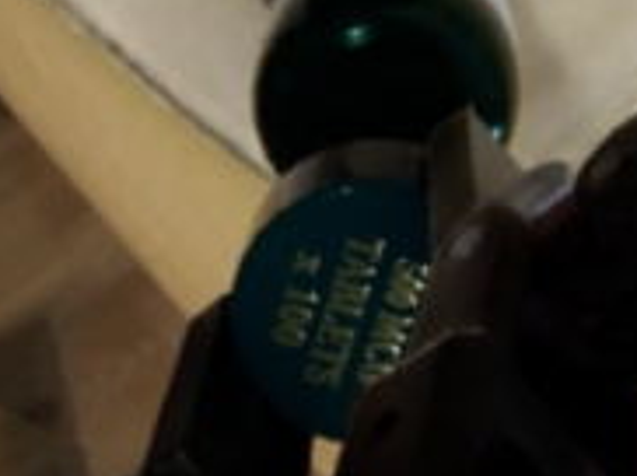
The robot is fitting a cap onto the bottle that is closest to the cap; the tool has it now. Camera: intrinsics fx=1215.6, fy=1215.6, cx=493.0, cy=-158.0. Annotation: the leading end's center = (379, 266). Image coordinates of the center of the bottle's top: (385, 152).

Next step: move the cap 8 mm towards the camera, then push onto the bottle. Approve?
Yes. It's already straight, so go ahead.
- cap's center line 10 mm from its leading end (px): (376, 303)
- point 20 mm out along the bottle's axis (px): (383, 208)
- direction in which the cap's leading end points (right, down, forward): [-0.05, -0.17, 0.98]
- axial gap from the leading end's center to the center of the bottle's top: 22 mm
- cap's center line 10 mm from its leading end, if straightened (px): (377, 302)
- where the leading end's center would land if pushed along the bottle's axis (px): (382, 199)
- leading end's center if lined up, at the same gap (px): (383, 213)
